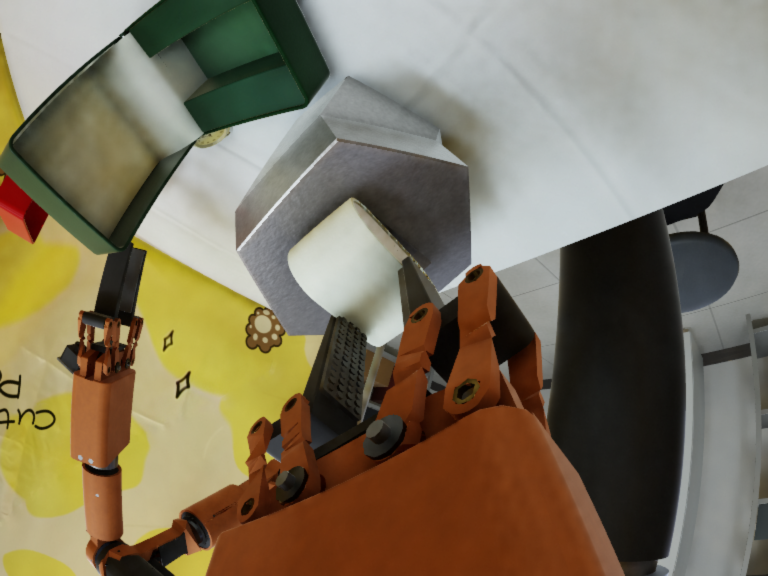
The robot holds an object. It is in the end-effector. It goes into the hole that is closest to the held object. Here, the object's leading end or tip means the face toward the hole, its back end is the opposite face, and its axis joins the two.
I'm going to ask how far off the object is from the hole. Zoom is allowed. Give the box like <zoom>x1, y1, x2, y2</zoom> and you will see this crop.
<zoom>250, 130, 520, 400</zoom>
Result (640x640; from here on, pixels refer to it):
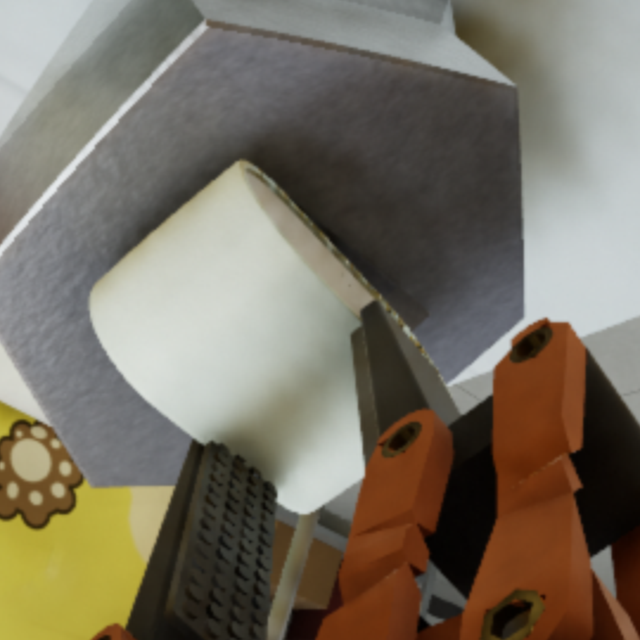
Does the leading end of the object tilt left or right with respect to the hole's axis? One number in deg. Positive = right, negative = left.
5
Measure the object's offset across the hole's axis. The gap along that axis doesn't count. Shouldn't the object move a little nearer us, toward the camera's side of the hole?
No
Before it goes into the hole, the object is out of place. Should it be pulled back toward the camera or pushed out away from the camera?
Pushed out
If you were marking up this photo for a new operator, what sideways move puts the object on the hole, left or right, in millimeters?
Right, 3.7 mm
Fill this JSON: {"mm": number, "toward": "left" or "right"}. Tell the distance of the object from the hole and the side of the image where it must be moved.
{"mm": 3.7, "toward": "right"}
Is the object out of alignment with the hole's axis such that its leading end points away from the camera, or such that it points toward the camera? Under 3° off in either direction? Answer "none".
away
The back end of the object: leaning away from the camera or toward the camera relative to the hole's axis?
toward
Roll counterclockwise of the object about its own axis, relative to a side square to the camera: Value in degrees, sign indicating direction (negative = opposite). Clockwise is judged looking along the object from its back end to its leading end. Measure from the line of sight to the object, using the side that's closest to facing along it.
26
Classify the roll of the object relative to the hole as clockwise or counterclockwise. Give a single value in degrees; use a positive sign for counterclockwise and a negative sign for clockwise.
-5
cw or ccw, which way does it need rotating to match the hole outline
ccw
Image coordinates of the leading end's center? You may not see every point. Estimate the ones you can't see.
[267, 301]
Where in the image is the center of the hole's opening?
[285, 303]
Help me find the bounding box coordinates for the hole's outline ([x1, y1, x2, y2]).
[111, 157, 432, 414]
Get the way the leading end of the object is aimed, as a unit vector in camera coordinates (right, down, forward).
[-0.20, -0.58, 0.79]
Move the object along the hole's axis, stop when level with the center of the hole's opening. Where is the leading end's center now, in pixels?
[261, 288]
